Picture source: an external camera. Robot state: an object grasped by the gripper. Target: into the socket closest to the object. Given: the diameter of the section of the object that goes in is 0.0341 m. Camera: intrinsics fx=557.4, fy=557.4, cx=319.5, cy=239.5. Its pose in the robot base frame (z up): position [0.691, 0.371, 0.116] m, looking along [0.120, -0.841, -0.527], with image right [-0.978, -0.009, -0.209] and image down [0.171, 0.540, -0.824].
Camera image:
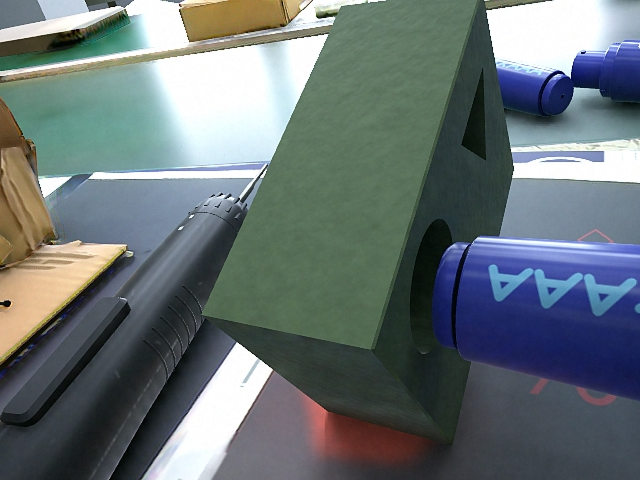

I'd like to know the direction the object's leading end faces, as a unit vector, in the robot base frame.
[0.89, -0.45, 0.01]

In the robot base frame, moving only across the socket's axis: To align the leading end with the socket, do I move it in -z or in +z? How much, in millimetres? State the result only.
+z, 2.0 mm

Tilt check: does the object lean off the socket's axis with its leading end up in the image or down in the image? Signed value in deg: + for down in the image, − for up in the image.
-0.3

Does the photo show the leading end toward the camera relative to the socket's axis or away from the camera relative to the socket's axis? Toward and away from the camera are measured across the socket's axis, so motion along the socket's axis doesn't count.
away

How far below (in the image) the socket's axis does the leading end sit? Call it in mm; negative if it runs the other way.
1.5

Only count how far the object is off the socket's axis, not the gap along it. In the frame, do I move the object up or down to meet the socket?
up

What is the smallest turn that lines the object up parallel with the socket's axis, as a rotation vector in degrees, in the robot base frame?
[0, 0, 0]

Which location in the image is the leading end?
(443, 293)

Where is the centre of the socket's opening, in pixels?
(434, 286)

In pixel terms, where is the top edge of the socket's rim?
(442, 219)

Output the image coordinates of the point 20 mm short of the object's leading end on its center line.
(522, 304)

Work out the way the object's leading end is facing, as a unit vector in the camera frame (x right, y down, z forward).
[-0.87, -0.10, 0.48]

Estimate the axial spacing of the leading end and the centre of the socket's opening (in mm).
2.5 mm

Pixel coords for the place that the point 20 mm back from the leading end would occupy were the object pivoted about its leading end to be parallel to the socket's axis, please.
(522, 304)

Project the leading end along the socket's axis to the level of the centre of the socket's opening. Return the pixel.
(434, 291)

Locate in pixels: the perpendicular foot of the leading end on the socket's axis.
(443, 287)
